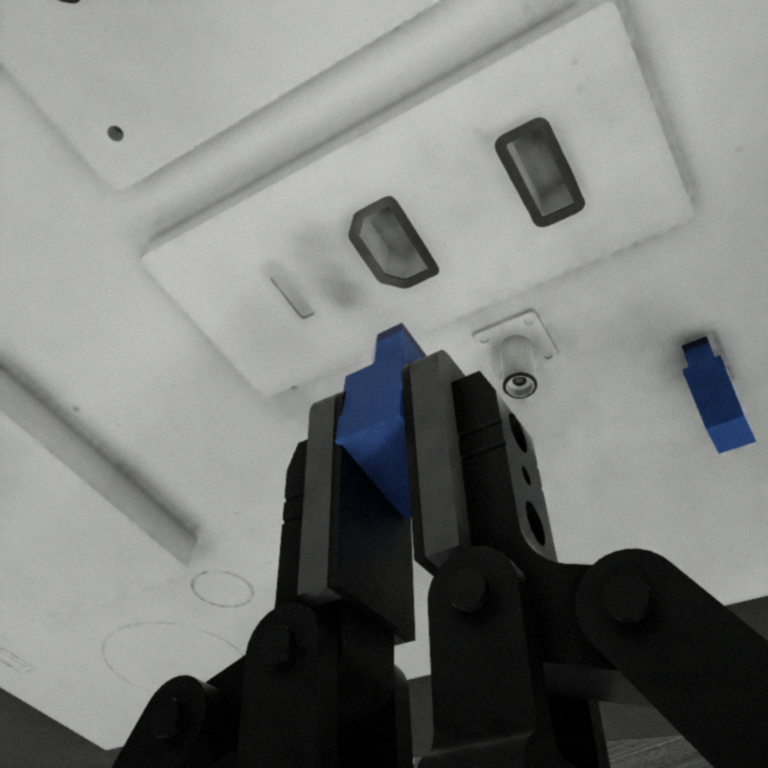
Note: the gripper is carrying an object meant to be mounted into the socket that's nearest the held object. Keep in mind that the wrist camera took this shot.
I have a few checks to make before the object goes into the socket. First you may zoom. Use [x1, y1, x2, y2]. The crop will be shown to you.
[90, 60, 530, 500]
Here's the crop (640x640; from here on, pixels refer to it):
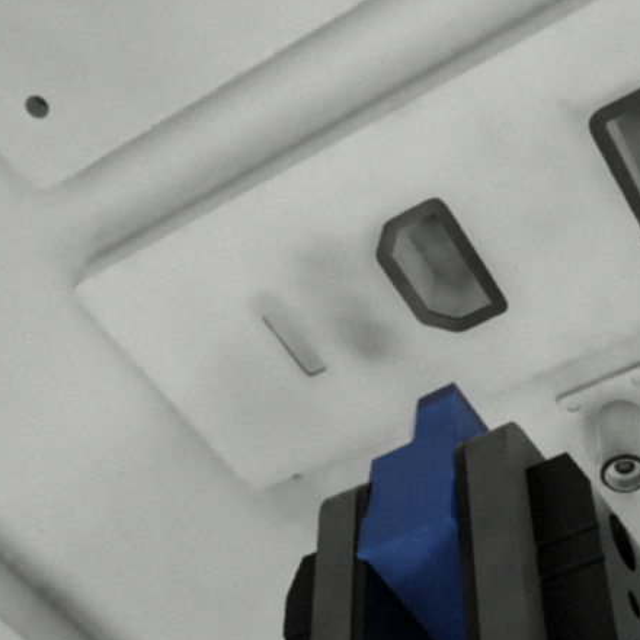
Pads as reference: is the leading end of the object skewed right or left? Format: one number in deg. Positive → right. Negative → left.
0
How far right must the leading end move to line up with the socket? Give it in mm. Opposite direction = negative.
-5.9
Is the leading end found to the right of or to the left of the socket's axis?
Right
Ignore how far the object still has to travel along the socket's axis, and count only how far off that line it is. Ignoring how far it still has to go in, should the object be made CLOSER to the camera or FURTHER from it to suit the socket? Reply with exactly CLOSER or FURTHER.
FURTHER
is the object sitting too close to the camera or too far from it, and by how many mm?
too close to the camera, 1.8 mm
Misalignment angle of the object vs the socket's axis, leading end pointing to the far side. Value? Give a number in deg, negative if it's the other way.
1
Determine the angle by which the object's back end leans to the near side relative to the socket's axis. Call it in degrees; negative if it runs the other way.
1
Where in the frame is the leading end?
[464, 442]
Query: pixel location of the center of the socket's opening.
[437, 272]
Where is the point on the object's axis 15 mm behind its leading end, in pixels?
[459, 523]
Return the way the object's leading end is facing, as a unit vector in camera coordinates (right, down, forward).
[0.06, -0.65, 0.76]
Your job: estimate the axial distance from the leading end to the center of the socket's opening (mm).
42.9 mm
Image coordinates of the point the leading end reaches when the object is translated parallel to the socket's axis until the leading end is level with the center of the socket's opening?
[475, 266]
